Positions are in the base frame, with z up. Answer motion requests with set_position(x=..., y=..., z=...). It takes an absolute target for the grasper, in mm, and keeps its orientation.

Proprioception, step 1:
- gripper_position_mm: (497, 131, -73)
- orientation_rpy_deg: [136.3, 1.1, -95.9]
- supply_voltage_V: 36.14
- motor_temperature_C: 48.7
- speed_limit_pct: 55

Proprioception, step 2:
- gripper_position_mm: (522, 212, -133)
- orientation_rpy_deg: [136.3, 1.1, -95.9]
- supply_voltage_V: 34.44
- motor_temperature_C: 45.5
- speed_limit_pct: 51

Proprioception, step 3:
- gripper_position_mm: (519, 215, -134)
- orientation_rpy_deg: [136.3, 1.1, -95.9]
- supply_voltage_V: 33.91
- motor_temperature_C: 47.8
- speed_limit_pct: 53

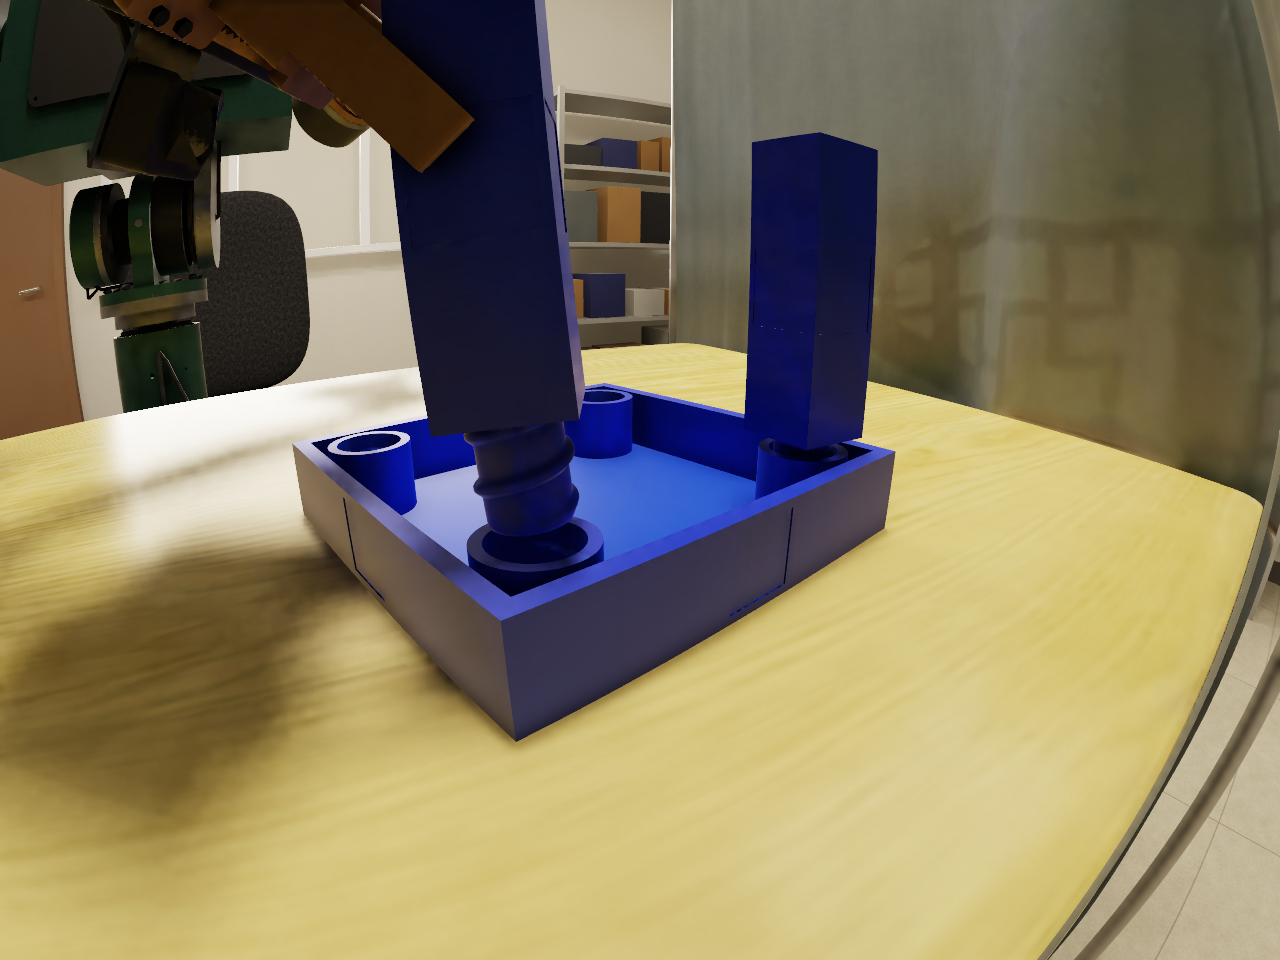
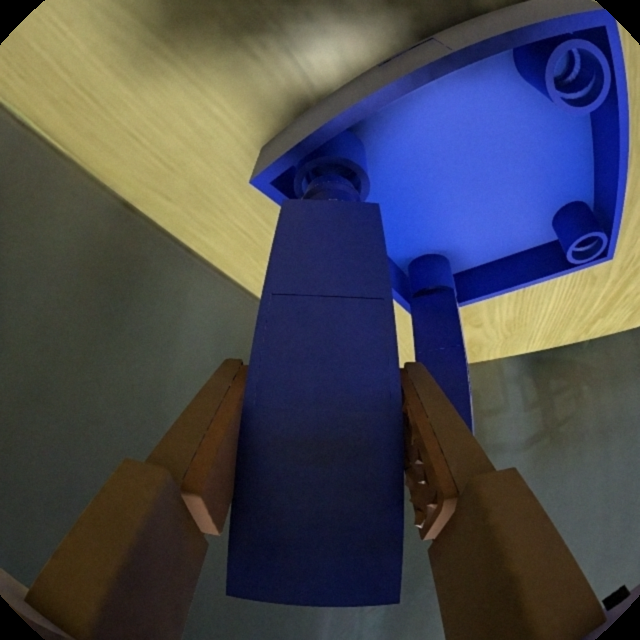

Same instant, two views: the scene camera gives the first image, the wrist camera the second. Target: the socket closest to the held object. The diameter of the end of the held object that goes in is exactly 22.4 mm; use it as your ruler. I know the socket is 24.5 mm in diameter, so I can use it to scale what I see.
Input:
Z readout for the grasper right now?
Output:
-134
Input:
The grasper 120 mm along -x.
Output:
set_position(x=399, y=215, z=-134)
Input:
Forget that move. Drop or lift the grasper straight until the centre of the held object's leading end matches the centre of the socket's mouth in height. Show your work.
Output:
Now at (519, 215, -134)
Move by (0, 0, -5)
x: 519 + 0 = 519
y: 215 + 0 = 215
z: -134 - 5 = -139
=> set_position(x=519, y=215, z=-139)
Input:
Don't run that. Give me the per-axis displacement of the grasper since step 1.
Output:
(22, 84, -61)
